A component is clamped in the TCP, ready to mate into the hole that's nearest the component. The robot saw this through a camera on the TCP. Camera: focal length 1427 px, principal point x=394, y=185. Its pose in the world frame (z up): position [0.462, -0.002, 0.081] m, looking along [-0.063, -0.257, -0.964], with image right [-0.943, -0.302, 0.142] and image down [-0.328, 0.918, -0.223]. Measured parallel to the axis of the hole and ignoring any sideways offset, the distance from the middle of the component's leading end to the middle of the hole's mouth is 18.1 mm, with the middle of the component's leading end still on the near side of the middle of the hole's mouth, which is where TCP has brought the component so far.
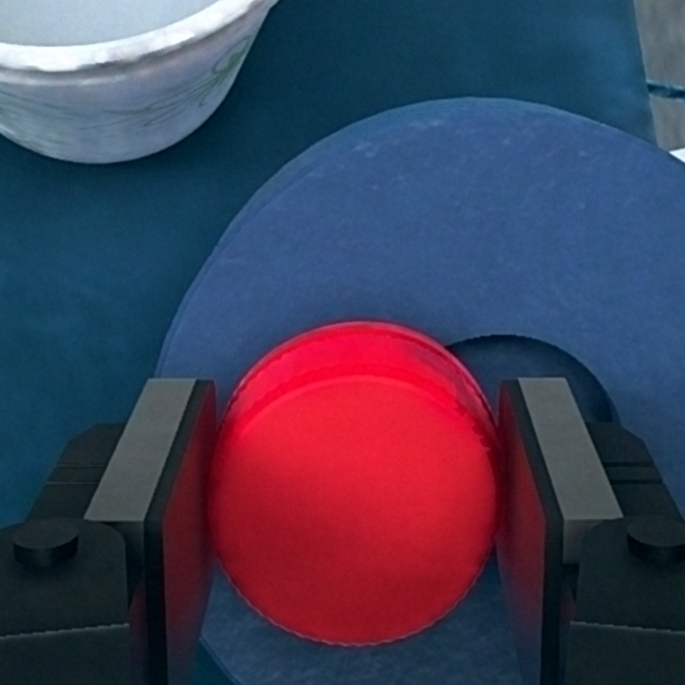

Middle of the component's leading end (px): x=358, y=456
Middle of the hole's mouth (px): x=496, y=461
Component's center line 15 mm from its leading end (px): x=356, y=508
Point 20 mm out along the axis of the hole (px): x=514, y=515
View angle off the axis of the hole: 18 deg
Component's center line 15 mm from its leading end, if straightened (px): x=359, y=500
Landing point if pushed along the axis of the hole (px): x=358, y=414
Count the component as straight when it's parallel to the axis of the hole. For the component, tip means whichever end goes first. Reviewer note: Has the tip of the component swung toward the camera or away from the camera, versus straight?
The tip has swung 3° toward the camera.
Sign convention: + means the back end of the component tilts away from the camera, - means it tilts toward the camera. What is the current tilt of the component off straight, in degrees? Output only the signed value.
+3
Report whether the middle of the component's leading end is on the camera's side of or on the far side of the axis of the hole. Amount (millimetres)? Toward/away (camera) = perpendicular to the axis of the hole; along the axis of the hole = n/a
Camera's side, 9 mm
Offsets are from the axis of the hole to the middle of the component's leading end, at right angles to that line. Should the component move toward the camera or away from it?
away
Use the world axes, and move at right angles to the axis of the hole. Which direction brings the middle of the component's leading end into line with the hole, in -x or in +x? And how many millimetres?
-x, 18 mm
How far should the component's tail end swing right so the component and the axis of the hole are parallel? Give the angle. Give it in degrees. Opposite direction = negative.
1
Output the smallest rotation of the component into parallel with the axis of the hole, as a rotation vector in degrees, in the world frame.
[3, 0, 0]
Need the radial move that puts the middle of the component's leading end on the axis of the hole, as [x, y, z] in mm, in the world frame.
[-18.5, 0.1, 0.0]
